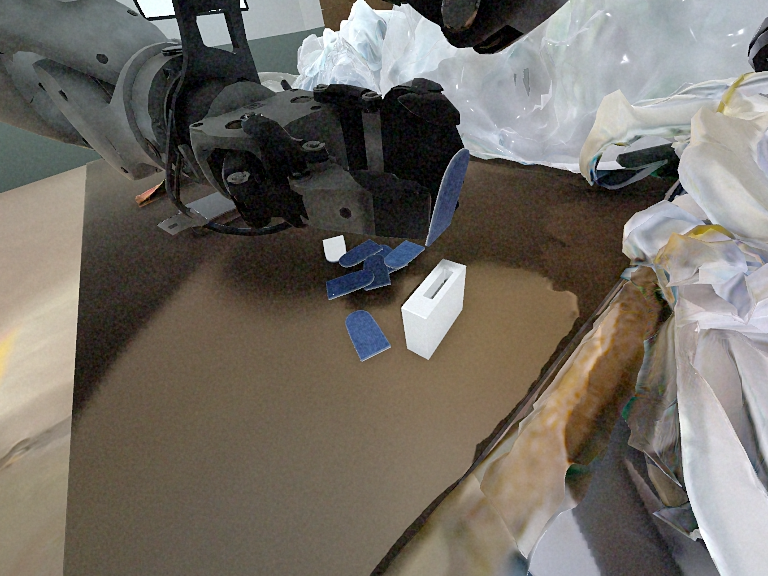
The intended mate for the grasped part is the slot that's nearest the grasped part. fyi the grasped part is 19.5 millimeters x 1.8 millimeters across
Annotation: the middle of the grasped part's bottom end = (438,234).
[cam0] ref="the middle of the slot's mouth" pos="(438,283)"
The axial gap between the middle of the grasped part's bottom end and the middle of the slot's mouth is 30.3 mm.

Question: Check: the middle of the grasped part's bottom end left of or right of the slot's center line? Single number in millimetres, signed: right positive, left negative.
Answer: 0
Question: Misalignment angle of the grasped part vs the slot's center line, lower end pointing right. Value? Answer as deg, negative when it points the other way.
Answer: -12
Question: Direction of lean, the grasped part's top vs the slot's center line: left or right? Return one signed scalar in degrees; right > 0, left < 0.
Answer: 12
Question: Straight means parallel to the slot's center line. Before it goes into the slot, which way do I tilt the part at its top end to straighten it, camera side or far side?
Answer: Far side
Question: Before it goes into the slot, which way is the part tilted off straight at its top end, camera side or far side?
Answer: Camera side
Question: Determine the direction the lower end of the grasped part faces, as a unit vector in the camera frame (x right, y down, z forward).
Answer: [-0.05, 0.59, 0.80]
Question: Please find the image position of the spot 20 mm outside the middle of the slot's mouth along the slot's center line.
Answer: (438,252)
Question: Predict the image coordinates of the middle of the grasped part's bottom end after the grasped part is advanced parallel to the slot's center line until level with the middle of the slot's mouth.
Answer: (438,283)
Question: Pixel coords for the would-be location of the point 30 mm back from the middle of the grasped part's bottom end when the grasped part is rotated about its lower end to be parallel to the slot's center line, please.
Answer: (437,165)
